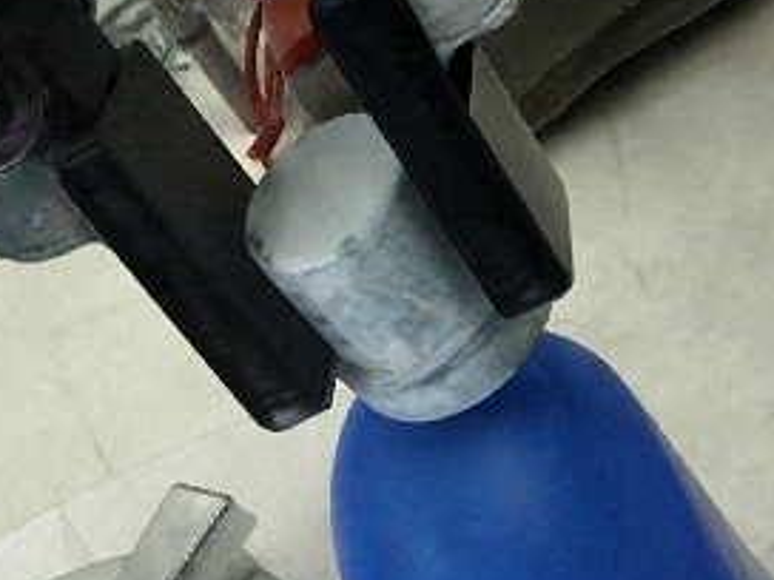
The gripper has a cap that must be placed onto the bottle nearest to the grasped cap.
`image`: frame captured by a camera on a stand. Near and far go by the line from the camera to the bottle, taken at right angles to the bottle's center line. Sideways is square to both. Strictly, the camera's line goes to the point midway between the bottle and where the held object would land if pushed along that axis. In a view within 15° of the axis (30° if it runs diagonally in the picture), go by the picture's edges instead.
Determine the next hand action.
Swing the cap's tail end 7° right and 5° away from the camera, pivoting on its lower end. Shift the cap 8.1 mm left. Then push it straight on.
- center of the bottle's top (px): (418, 398)
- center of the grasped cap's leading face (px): (452, 318)
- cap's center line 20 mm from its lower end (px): (346, 213)
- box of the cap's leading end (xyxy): [353, 219, 557, 424]
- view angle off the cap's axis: 47°
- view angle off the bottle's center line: 51°
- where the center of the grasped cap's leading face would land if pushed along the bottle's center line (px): (477, 352)
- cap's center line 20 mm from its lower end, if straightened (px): (358, 190)
